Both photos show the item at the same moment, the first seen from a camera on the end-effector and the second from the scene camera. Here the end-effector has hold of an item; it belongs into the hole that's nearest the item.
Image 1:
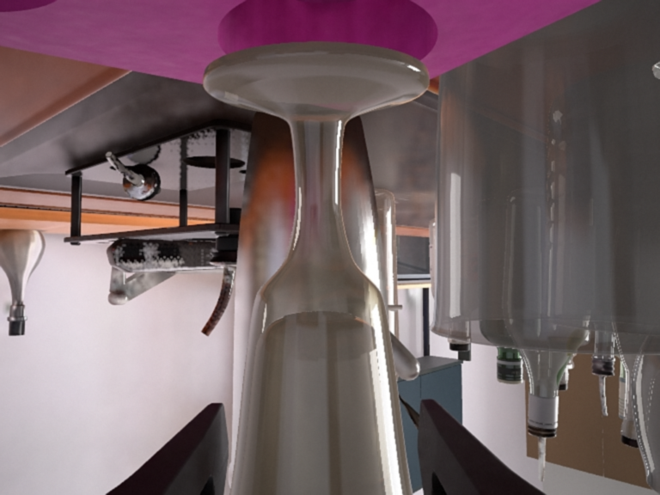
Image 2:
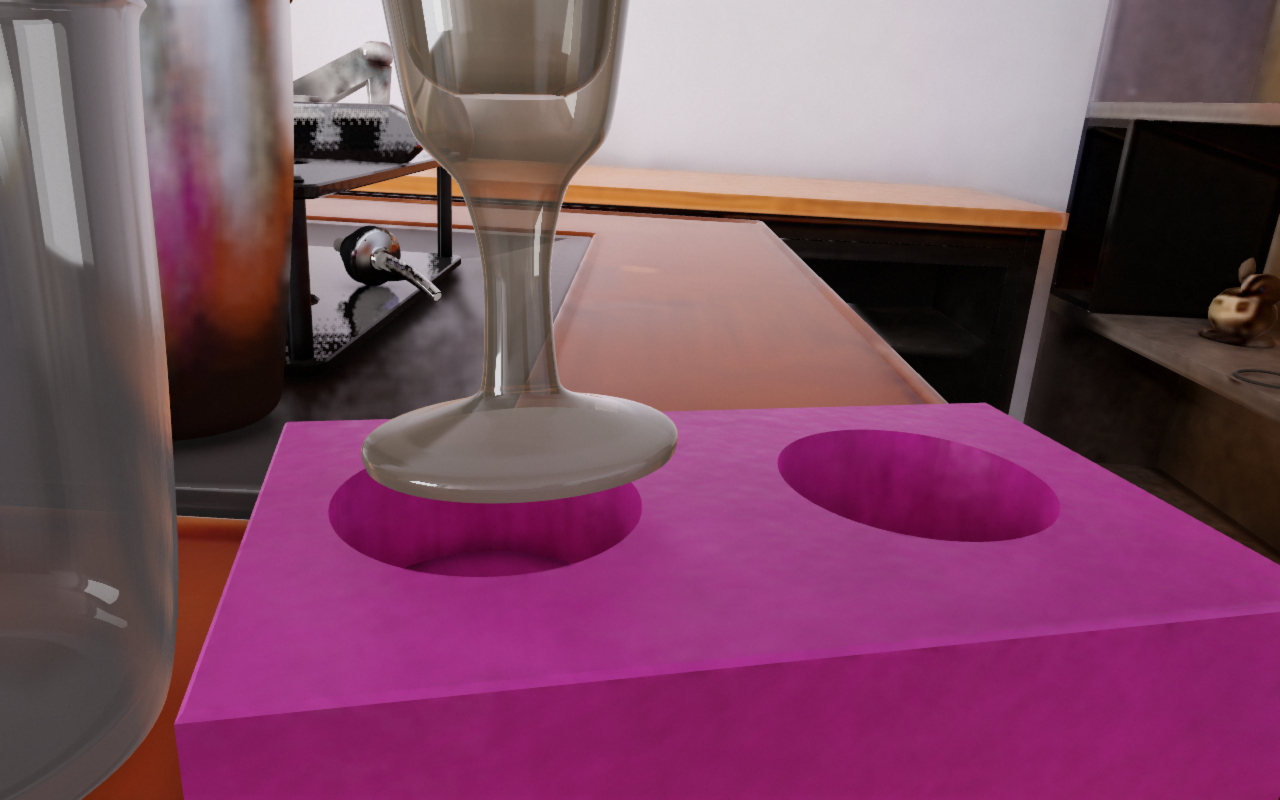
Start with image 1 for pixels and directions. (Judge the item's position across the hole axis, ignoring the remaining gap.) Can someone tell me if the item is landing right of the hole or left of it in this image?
It's landing left of it.
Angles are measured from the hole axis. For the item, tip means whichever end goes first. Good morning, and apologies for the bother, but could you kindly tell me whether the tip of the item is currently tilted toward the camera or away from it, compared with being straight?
Toward
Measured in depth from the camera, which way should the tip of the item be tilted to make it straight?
Away from the camera
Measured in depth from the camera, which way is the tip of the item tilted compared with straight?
Toward the camera
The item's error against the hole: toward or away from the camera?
Toward
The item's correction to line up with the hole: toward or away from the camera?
Away
